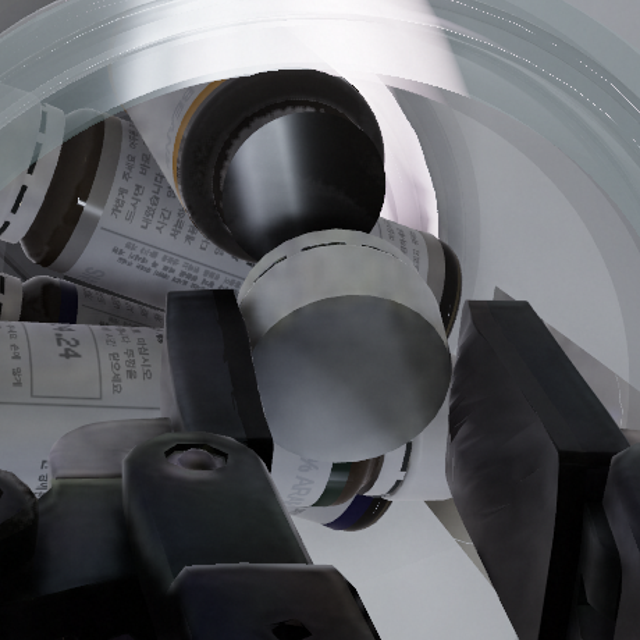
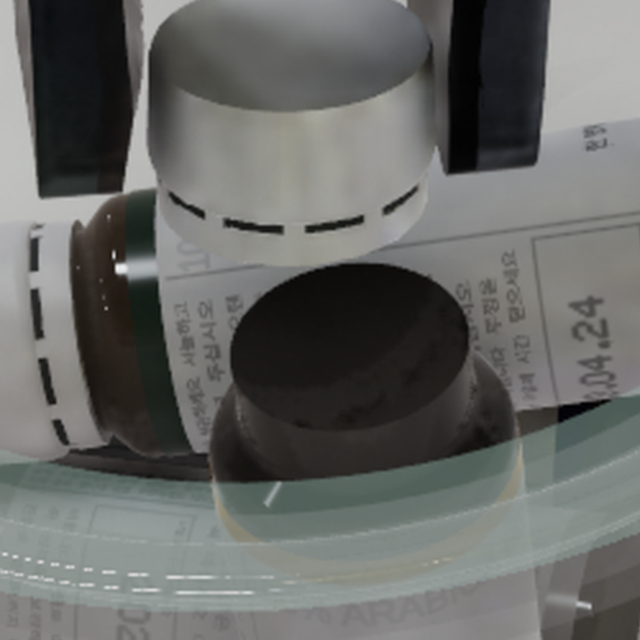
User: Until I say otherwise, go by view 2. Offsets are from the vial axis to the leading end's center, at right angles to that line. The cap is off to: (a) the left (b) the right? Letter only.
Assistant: a

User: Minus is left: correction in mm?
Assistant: 3 mm

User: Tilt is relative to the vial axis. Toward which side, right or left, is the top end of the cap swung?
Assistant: right

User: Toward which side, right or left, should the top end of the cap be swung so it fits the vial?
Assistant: left

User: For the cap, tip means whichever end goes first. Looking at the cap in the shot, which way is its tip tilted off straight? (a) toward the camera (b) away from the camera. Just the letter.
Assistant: a

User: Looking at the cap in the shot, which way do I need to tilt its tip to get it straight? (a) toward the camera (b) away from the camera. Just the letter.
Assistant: b

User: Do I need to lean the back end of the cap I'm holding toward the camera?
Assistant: Yes.

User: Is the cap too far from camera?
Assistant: Yes

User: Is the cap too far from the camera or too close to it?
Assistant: Too far from the camera, by 12 mm.
